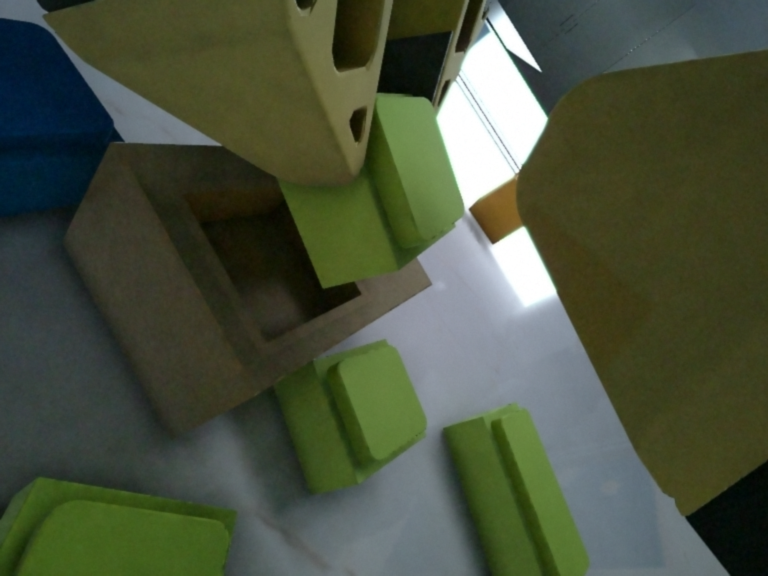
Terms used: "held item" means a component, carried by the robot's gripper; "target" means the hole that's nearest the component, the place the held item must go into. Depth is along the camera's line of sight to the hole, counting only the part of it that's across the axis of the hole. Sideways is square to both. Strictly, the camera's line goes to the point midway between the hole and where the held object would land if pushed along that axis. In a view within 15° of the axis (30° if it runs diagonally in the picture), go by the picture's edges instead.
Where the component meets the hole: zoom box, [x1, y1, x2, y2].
[150, 50, 520, 420]
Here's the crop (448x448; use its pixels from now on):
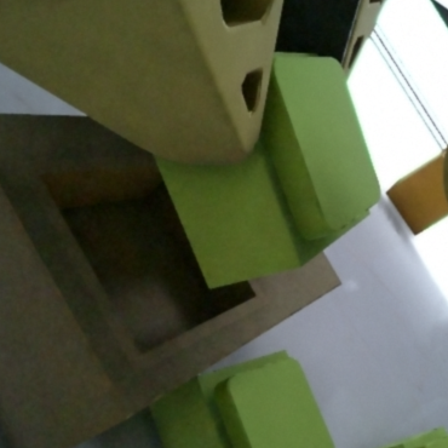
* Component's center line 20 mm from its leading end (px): [315, 146]
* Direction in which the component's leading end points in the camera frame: [-0.81, 0.17, 0.56]
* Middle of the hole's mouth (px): [163, 244]
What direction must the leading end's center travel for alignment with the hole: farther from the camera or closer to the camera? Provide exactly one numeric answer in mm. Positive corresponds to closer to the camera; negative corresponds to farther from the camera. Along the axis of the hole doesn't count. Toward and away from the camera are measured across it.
12.5
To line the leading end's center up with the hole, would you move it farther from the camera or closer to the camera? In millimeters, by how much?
Closer, 12.5 mm
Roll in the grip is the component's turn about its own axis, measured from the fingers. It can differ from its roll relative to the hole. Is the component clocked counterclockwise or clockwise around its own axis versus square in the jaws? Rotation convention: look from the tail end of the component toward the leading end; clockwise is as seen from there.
Clockwise
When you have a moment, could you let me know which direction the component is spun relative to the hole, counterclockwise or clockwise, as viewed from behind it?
Counterclockwise
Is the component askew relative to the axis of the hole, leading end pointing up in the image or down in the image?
Up
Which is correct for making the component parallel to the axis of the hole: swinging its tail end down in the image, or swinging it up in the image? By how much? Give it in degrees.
Up, 15°
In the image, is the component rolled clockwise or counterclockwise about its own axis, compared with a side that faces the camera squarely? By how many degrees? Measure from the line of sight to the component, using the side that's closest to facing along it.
Clockwise, 1°
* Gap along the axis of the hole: 11.1 mm
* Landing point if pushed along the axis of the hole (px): [191, 212]
